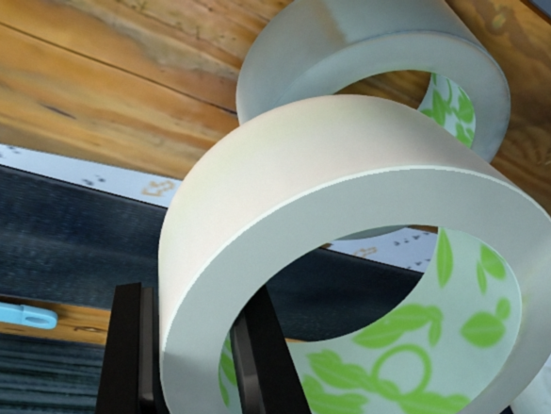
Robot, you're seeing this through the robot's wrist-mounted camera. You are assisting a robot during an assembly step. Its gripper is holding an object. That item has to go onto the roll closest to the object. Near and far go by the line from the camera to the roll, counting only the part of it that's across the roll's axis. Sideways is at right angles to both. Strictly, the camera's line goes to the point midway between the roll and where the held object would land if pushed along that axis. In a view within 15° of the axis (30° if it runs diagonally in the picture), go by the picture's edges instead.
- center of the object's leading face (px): (324, 253)
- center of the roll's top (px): (380, 155)
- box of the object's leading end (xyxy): [158, 93, 478, 369]
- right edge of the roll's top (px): (512, 102)
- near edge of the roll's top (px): (347, 46)
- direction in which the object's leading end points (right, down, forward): [-0.18, -0.52, 0.83]
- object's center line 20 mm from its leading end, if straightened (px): (340, 306)
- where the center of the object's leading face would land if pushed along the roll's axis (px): (294, 155)
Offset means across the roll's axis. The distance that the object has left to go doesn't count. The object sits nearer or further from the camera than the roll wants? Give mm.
Nearer, 17.9 mm.
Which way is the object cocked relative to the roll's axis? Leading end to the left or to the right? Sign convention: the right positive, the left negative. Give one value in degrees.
-7
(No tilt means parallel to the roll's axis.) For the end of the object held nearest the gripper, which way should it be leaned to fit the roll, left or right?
left
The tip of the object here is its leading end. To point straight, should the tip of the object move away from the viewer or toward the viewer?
toward
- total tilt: 17°
